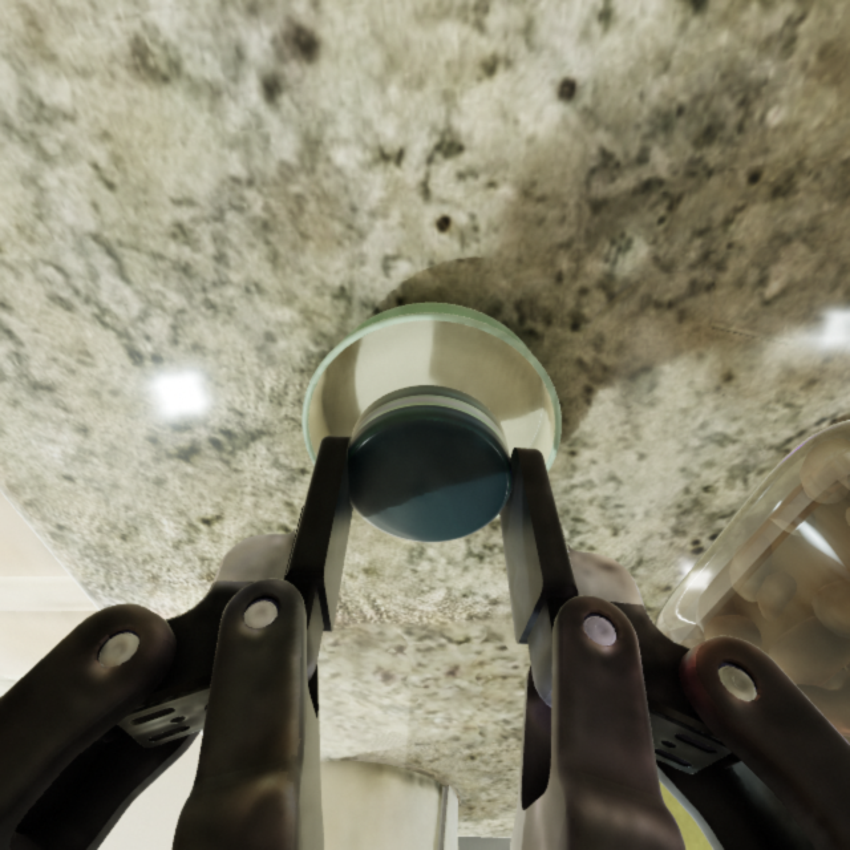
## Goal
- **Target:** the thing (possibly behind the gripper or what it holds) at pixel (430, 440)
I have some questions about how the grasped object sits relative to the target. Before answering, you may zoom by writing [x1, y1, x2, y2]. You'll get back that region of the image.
[240, 180, 710, 650]
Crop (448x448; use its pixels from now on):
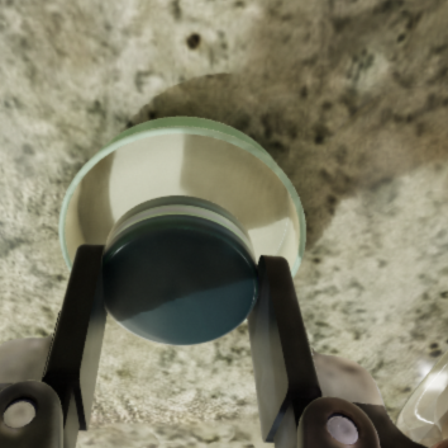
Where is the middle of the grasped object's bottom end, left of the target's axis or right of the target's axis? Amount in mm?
0.3 mm left
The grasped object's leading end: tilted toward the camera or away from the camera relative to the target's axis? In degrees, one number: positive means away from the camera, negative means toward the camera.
-1
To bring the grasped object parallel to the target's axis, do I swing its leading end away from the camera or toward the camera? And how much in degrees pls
1° away
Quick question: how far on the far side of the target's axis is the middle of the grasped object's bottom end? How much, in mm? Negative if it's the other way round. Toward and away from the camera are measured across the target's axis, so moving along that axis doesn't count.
-3.5
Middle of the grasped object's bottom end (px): [179, 259]
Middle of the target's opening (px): [180, 248]
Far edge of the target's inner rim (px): [175, 331]
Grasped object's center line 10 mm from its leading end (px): [177, 284]
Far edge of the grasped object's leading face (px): [176, 313]
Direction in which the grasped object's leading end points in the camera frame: [0.04, -0.56, 0.83]
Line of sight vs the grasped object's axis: 38°
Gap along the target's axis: 10.5 mm
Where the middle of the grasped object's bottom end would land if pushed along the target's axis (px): [180, 238]
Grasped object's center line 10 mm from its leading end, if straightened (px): [177, 283]
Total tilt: 1°
